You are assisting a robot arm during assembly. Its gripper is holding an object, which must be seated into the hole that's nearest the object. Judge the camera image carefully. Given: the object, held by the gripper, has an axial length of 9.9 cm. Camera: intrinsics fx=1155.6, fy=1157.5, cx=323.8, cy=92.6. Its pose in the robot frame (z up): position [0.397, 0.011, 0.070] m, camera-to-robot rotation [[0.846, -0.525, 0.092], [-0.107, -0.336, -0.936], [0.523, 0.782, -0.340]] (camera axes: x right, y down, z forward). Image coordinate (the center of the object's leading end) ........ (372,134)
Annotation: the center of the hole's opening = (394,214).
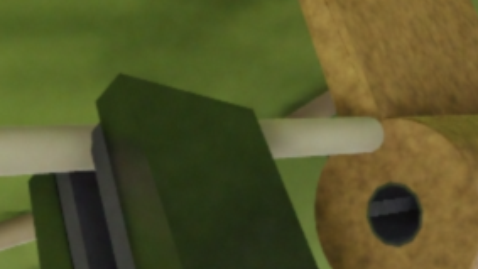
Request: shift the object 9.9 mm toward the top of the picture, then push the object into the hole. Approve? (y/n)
No. That move goes the wrong way. Swing the object's tail end 6° toward the viewer, pivoting on its leading end. Move the object 9.9 mm toward the bottom of the picture. Then push it straight in.
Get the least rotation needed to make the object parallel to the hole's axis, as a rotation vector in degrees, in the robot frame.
[3, 2, -5]
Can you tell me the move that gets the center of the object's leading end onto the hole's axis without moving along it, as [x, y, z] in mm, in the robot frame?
[-3.7, -2.3, 8.9]
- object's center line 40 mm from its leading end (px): (120,145)
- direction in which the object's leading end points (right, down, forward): [0.62, 0.00, 0.78]
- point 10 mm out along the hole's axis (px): (351,221)
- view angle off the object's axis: 36°
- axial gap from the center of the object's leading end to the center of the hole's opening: 1.7 mm
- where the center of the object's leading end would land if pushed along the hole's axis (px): (379,134)
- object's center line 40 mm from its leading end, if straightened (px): (152,145)
